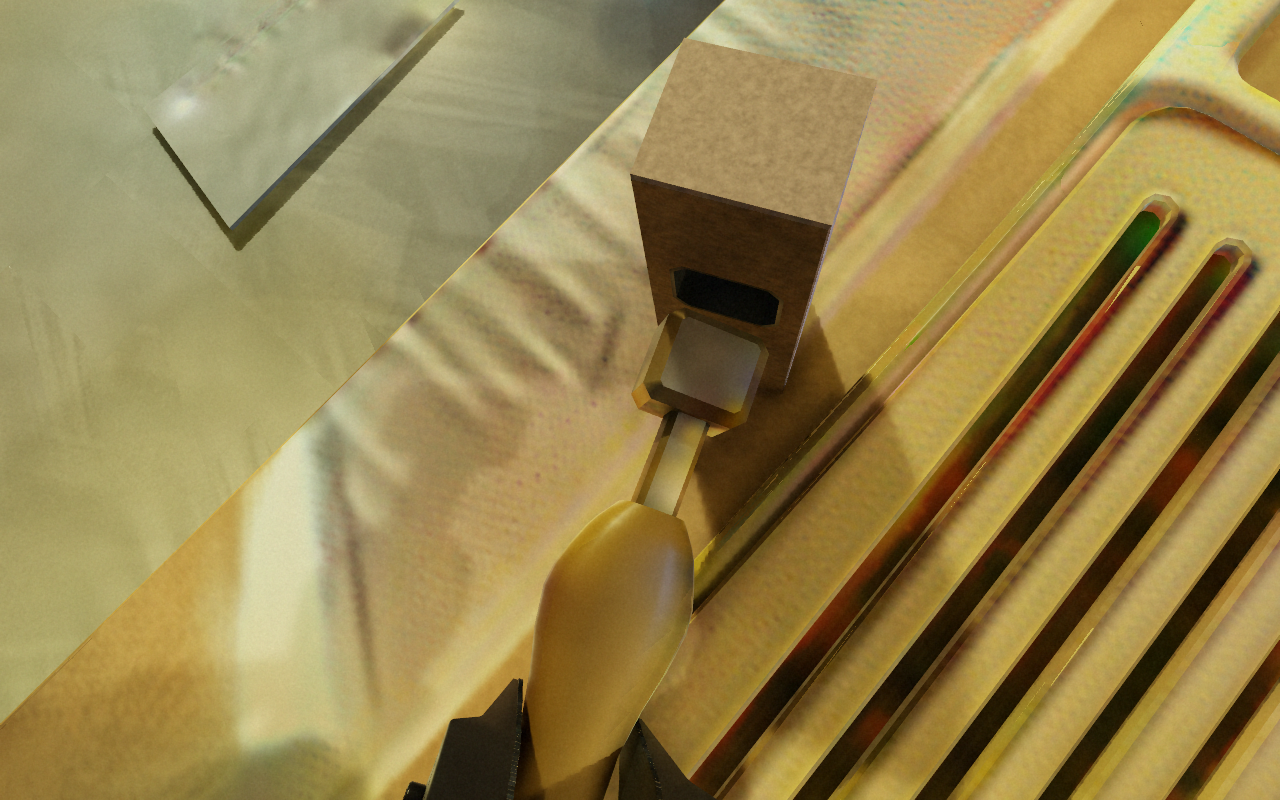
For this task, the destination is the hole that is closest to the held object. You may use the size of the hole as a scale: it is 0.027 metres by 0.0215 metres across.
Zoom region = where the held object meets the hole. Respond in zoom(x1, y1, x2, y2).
zoom(440, 70, 1100, 730)
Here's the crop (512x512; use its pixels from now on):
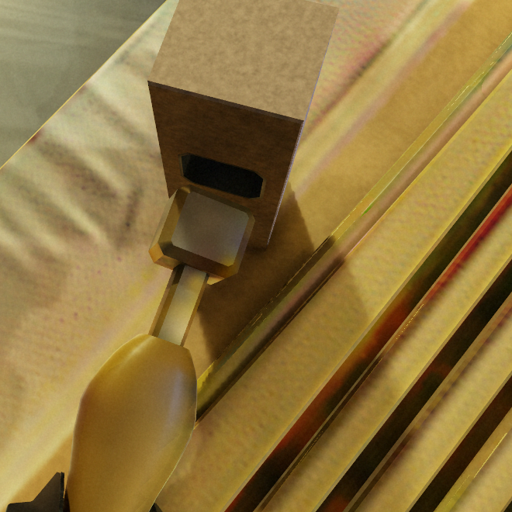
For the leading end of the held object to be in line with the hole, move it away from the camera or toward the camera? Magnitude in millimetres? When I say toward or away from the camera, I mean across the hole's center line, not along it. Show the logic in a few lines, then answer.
Leading end at (212, 202), hole at (221, 177)
Gap along the axis ≈ 11.0 mm
Pushed straight in, it lands at (223, 171)
Its miss has a component of 6.0 px toward the camera
Scale that way ≈ 1.25 px/mm
Offset = 6.0 / 1.25 = 4.8 mm
=> Away, 4.8 mm
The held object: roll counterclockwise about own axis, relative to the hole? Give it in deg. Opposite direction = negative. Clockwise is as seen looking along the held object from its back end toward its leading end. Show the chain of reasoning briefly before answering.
Across its leading end, its midline runs from (179, 188) to (245, 215)
Matched to the hole, that would run from (178, 192) to (248, 212)
So it's rolled about 18° clockwise
=> -18
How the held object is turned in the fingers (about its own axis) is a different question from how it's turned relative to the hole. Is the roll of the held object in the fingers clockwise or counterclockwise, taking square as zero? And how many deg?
Clockwise, 1°
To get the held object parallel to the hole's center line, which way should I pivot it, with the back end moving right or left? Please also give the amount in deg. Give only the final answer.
Left, 1°
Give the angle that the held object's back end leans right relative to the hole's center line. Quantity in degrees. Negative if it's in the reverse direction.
1
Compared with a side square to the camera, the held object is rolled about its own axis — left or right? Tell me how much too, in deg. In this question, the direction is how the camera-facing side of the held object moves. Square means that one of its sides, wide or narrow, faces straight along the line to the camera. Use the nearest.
Right, 12°
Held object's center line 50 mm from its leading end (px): (162, 354)
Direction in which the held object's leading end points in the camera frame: [0.32, -0.92, 0.23]
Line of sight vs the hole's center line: 67°
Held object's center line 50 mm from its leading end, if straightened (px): (160, 353)
